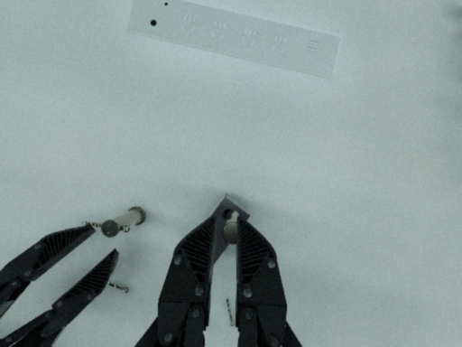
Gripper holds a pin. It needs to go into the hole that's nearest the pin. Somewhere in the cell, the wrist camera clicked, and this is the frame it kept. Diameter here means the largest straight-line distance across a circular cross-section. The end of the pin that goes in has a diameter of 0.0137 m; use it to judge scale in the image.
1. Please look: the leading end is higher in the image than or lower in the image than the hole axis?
higher

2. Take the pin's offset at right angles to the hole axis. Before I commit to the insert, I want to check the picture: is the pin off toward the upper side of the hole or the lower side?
It's off toward the upper side in the picture.

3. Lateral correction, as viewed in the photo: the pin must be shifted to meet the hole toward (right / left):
Left

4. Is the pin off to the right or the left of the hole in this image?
The right

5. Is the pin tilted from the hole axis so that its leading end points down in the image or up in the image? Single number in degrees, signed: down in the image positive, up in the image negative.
0

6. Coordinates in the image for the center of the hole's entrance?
(228, 215)

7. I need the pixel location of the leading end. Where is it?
(232, 215)

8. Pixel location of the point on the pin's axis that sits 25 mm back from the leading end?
(233, 221)

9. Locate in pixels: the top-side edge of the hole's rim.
(228, 209)

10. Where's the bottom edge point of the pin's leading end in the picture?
(232, 222)

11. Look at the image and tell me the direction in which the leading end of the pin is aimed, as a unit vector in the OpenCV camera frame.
[0.00, -0.01, 1.00]

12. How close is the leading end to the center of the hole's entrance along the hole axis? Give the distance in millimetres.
Hard to tell when looking along the axis: probably 0 to 19 mm. A side view would help.

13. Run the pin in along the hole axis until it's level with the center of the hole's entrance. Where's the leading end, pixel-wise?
(232, 213)
